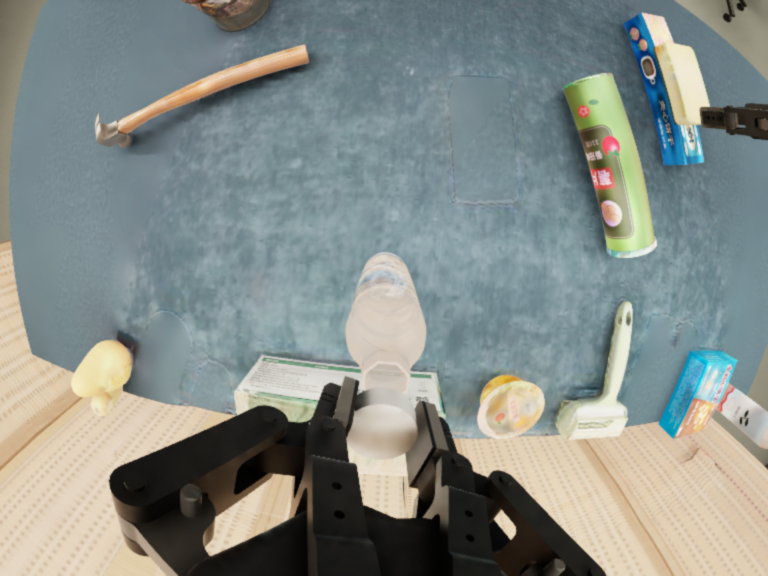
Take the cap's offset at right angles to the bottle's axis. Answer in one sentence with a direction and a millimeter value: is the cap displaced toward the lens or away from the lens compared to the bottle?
It is displaced 5 mm away from the lens.
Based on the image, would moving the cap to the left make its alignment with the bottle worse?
Yes
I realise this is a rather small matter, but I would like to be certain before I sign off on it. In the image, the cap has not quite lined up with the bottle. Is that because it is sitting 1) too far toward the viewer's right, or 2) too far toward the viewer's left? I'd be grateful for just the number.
2
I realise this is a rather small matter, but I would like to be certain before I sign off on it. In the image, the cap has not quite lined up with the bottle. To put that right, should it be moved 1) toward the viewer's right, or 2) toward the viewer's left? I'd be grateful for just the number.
1
